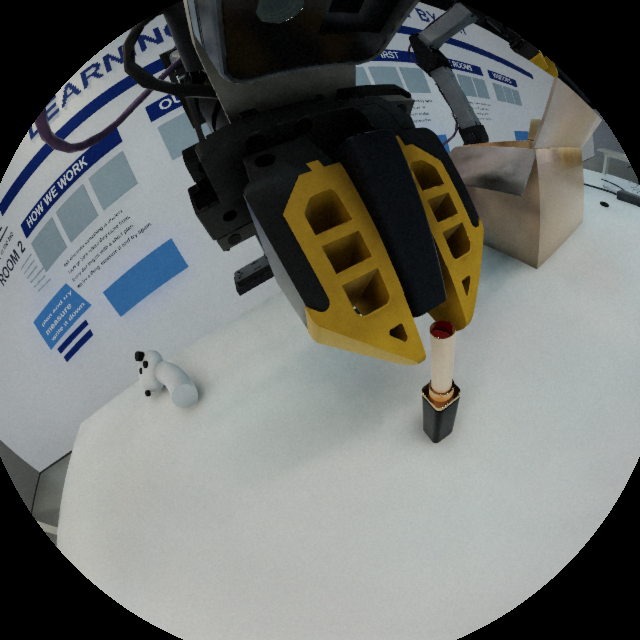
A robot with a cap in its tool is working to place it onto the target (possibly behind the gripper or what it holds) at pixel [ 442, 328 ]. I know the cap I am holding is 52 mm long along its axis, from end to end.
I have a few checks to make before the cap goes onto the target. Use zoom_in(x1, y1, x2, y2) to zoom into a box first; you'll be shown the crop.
zoom_in(350, 210, 510, 370)
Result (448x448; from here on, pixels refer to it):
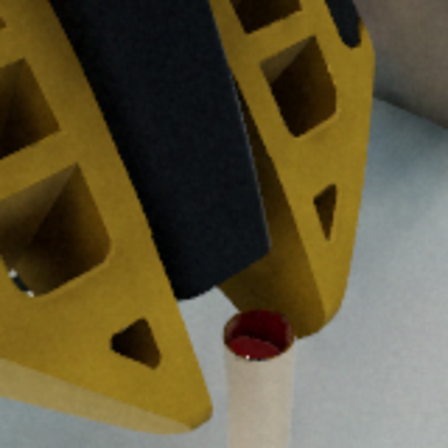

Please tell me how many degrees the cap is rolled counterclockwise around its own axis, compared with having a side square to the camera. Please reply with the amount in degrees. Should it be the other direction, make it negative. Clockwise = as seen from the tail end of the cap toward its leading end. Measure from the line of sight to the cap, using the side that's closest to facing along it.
31.1

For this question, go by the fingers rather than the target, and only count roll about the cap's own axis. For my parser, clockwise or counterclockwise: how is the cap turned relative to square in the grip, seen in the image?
clockwise

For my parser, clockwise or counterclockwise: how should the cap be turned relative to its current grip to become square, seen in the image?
counterclockwise

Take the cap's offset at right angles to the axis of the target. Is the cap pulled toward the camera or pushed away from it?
pushed

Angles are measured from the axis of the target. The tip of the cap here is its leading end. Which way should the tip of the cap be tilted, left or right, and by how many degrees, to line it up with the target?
Left, 6.5 degrees

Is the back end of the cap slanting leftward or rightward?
It slants leftward.

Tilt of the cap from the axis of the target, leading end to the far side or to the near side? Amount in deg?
Near side, 9.0°

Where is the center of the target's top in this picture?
[259, 332]

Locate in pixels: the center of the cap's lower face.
[193, 256]

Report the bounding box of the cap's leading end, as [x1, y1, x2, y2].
[111, 216, 281, 307]

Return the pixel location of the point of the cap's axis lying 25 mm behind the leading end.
[132, 47]

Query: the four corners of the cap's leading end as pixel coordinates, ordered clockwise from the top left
[111, 267], [203, 216], [281, 245], [181, 307]

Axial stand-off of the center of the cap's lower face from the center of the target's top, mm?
9.7 mm

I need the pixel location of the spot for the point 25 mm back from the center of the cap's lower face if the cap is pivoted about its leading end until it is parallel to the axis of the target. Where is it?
[158, 52]

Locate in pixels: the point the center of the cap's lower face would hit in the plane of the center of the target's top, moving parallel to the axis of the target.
[201, 318]
